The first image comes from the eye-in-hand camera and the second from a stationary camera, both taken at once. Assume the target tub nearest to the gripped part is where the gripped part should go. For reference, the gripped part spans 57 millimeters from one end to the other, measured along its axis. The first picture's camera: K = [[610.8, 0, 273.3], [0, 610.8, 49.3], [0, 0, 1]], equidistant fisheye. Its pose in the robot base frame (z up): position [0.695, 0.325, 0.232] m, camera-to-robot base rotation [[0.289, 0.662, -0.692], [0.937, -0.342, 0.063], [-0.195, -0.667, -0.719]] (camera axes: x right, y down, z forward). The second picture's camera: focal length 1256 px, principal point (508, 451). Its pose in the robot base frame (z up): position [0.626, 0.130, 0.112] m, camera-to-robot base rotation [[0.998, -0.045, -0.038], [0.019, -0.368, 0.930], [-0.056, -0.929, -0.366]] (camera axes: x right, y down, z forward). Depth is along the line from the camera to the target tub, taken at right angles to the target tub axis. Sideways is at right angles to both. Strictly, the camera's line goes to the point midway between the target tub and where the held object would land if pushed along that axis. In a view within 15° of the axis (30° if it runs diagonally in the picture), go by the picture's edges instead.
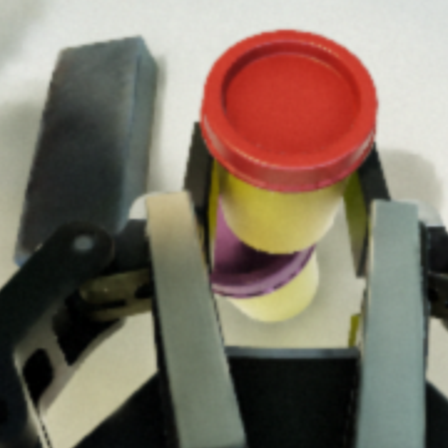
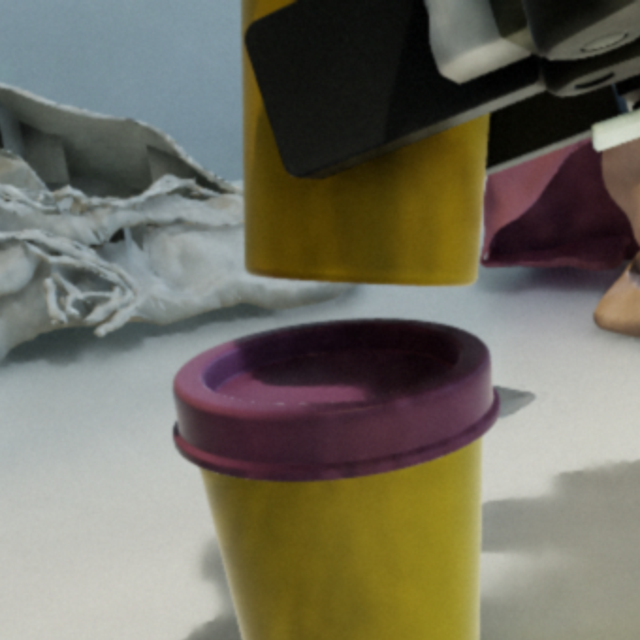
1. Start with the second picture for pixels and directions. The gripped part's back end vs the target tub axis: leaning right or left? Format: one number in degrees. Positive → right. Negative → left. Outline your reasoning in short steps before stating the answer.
Leading end at (361, 280)
10 mm back along its center line: (363, 215)
If it were straight, that would be at (355, 216)
The difference has a component of 8.8 px right
At about 6.51 px/mm, that's 8.8 / 6.51 = 1.4 mm
Its back end leans asin(1.4 / 10) = 8° that way, so its leading end points left
Final answer: 8
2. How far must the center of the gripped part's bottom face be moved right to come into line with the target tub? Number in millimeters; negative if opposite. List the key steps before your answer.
Leading end at (361, 280), target tub at (332, 359)
Gap along the axis ≈ 8.3 mm
Pushed straight on, it lands at (367, 331)
Its miss has a component of 37.0 px right
Scale that way ≈ 6.55 px/mm
Offset = 37.0 / 6.55 = 5.6 mm
Final answer: -5.6
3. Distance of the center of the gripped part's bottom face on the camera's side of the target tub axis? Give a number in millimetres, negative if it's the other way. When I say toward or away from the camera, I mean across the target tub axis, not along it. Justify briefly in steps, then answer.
The second picture: leading end at (361, 280), target tub at (332, 359)
The first picture: leading end at (279, 201), target tub at (240, 219)
Let g be the gap along the axis, d the offset away from the second picture's camera, and s the offset to the right in the second picture
s ≈ 5.7 mm
In the second picture it looks 11.8 mm out along the axis: 0.96 g + 0.29 d = 11.8
In the first picture it looks 13.3 mm across the axis (right is positive): 1.0 d = 13.3
Solving: g = 8.3 mm, d = 13.3 mm
Final answer: -13.3
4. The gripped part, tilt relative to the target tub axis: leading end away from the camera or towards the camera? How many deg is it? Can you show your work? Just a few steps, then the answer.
If it were straight, the gripped part would be seen about 77° from end-on
It's seen about 88° from end-on
Its back end leans 88 - 77 = 11° away from the camera, so its leading end points towards the camera
Final answer: 11° towards
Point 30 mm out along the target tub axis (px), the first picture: (215, 173)
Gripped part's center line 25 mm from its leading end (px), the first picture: (283, 161)
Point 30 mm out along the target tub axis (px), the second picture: (309, 154)
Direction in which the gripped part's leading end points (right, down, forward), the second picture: [-0.05, 0.99, 0.16]
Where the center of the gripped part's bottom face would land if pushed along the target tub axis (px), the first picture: (283, 213)
